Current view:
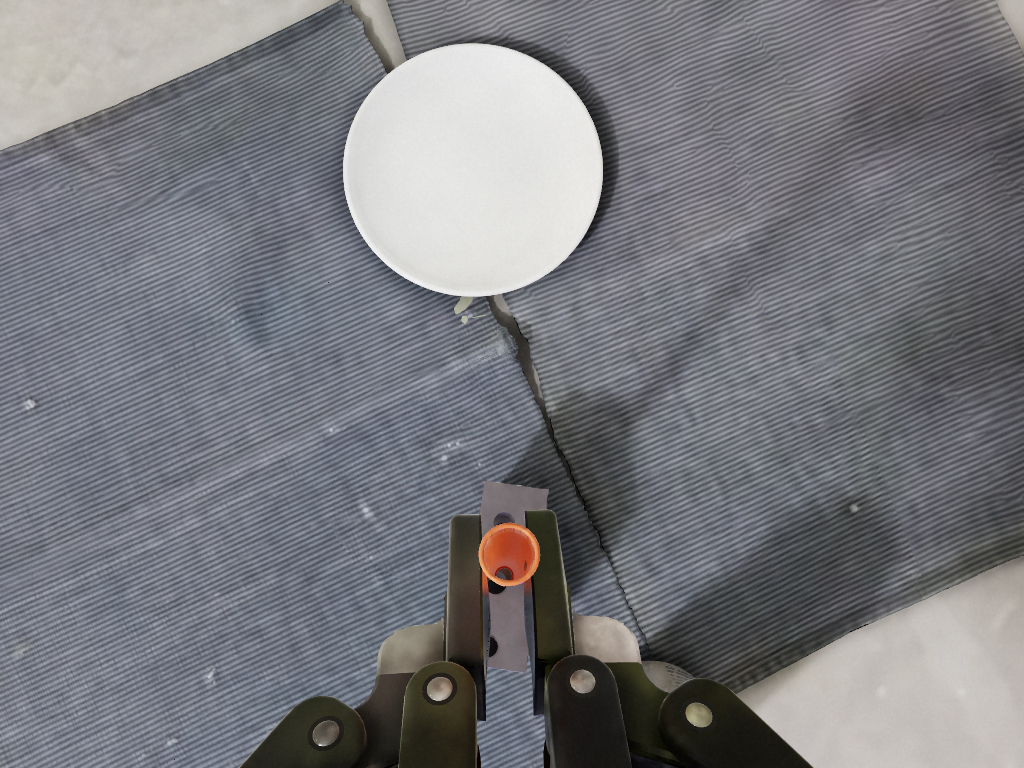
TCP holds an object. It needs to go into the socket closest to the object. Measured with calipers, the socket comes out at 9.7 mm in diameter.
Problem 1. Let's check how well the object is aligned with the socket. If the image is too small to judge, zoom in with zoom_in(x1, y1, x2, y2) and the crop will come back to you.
zoom_in(450, 520, 550, 620)
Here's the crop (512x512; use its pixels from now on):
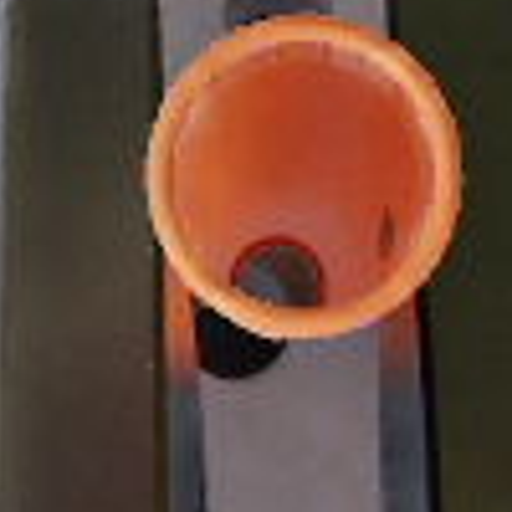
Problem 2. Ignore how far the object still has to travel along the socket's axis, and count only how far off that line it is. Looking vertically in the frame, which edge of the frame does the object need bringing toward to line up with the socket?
The bottom edge
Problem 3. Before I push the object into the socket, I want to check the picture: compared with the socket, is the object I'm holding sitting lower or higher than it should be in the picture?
higher
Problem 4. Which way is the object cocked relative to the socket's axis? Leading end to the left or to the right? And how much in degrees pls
0°
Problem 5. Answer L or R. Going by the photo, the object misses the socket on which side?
R
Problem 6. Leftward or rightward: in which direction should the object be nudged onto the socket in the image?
Leftward
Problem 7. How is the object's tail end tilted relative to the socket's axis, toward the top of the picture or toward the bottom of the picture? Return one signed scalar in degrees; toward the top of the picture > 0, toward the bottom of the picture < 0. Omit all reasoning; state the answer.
-6
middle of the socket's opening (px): (233, 320)
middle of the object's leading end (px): (277, 287)
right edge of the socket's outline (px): (291, 320)
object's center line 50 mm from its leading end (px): (279, 278)
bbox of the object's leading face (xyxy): [228, 237, 326, 338]
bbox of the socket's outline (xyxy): [176, 261, 291, 379]
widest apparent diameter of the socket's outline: 119 px
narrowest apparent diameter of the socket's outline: 114 px
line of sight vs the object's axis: 1°
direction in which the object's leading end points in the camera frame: [-0.01, 0.26, 0.96]
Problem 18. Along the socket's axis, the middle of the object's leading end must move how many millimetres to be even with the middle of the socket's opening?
Hard to tell from nearly end-on: probably 0 to 11 mm. A look from the side would settle it.
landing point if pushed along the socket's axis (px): (277, 288)
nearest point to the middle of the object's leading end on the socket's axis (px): (233, 319)
